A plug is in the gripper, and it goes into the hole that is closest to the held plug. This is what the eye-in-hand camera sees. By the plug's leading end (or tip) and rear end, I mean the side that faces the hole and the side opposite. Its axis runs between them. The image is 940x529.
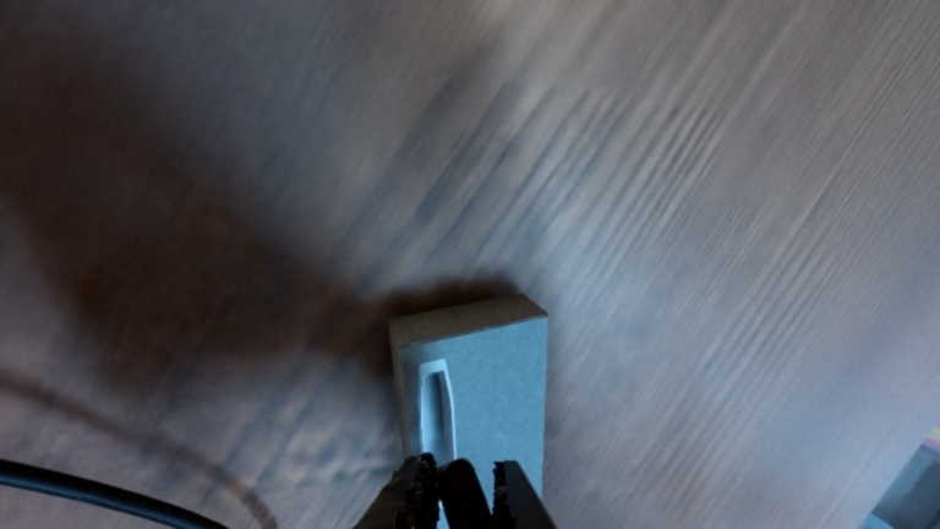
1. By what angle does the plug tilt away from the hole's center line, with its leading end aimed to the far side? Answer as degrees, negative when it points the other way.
-22
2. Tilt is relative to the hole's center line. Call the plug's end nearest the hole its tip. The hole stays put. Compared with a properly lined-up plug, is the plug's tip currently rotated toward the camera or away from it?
The tip is rotated 22° toward the camera.
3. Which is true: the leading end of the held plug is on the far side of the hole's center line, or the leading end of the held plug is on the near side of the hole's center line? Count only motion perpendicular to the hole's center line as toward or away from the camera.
Near side
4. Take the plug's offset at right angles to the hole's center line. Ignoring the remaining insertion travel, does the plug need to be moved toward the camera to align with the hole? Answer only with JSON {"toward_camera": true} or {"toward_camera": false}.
{"toward_camera": false}
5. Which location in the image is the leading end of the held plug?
(452, 474)
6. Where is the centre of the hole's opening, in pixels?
(438, 440)
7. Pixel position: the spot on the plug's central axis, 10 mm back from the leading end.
(468, 521)
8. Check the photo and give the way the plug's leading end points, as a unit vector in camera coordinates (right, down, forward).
[-0.37, -0.64, 0.67]
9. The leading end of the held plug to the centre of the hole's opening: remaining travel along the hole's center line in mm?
18.7 mm
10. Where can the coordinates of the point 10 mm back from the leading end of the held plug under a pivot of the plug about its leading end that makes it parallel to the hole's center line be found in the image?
(467, 511)
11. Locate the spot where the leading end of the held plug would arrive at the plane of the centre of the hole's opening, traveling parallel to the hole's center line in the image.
(429, 421)
